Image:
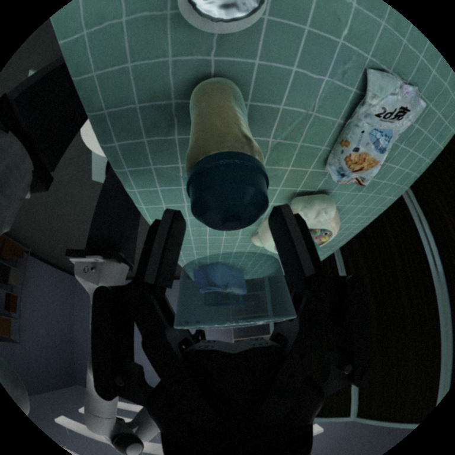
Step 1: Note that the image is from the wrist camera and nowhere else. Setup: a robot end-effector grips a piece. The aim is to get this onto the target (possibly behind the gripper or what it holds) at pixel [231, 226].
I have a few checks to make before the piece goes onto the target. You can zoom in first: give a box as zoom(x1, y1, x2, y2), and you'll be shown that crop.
zoom(140, 170, 330, 360)
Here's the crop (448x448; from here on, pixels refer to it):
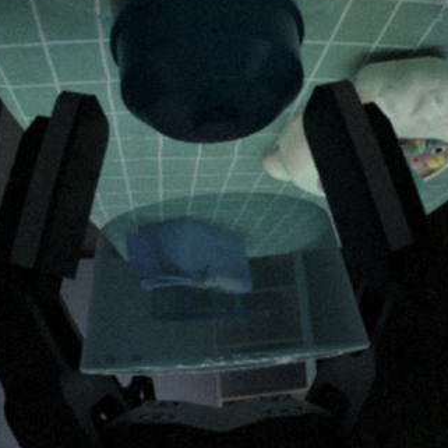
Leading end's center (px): [214, 239]
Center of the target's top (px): [216, 132]
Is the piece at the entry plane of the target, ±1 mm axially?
No
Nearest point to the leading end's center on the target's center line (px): [226, 235]
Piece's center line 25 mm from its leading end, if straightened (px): [224, 361]
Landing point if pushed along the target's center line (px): [206, 137]
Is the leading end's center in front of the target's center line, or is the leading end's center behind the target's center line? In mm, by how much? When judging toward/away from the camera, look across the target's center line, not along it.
Behind, 2.5 mm
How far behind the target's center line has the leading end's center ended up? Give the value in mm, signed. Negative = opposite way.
2.5
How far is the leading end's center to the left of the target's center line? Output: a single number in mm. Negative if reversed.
2.5
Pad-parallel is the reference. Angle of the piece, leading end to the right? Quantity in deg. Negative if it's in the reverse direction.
-2
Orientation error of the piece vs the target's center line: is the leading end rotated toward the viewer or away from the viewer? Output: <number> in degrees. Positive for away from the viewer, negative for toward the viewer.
4
